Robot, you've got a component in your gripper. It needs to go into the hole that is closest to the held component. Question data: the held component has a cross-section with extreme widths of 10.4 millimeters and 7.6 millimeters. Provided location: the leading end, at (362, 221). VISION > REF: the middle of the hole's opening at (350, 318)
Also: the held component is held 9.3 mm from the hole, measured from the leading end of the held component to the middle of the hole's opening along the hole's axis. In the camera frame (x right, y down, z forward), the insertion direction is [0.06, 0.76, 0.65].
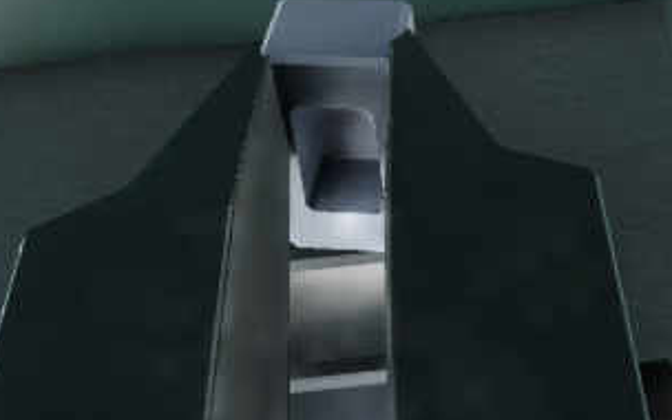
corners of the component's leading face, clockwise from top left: (309, 187), (432, 193), (417, 257), (289, 251)
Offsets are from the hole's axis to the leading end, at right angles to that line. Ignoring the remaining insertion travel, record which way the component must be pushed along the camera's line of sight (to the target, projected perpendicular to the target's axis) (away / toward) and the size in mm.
Toward, 1.6 mm
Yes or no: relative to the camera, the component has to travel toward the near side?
Yes
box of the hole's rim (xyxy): [259, 257, 443, 383]
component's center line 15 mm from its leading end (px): (340, 77)
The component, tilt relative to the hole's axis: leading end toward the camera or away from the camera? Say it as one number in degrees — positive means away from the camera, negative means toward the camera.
-1
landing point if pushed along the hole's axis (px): (374, 300)
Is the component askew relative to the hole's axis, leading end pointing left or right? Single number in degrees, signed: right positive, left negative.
0
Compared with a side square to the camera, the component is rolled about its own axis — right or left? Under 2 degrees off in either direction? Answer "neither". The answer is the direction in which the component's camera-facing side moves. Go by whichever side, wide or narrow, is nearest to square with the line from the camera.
left
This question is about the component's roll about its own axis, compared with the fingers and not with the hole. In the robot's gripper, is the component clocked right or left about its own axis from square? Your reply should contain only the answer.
left
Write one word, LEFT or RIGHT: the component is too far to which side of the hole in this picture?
RIGHT
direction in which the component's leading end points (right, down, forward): [0.06, 0.77, 0.63]
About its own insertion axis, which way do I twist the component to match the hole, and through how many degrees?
Counterclockwise, through 12 degrees.
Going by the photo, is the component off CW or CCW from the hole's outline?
It's off 12° CW.
